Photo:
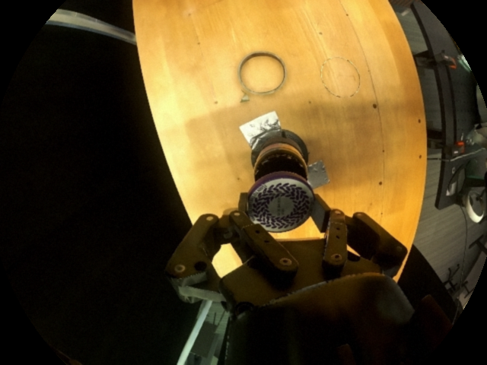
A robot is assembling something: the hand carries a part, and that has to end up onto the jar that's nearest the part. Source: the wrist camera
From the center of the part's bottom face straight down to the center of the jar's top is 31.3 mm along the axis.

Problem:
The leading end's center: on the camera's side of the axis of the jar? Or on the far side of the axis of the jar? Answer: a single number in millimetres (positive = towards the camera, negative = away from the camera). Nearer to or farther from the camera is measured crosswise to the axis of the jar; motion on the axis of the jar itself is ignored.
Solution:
-7.1

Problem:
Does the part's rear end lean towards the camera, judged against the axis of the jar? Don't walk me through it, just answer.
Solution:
No

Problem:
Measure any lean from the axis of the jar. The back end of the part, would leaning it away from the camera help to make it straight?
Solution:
No

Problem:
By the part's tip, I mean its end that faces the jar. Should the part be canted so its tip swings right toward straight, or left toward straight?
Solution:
Right

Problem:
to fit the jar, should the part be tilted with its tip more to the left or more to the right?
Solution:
right

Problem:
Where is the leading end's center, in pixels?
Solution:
[279, 201]

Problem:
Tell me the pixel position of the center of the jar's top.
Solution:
[281, 183]

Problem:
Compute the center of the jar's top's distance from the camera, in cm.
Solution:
19.7 cm

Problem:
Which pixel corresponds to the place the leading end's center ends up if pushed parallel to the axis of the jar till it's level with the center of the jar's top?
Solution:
[279, 189]

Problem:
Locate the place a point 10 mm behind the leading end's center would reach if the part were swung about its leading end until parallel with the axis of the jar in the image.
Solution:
[280, 206]
